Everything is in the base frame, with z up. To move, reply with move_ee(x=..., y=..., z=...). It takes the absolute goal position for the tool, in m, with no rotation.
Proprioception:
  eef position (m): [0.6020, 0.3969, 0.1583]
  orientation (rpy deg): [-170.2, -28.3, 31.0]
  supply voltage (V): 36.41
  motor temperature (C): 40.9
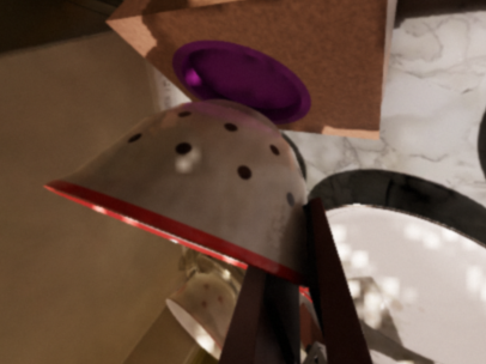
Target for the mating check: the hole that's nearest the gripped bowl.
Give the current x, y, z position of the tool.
[0.6020, 0.3969, 0.1583]
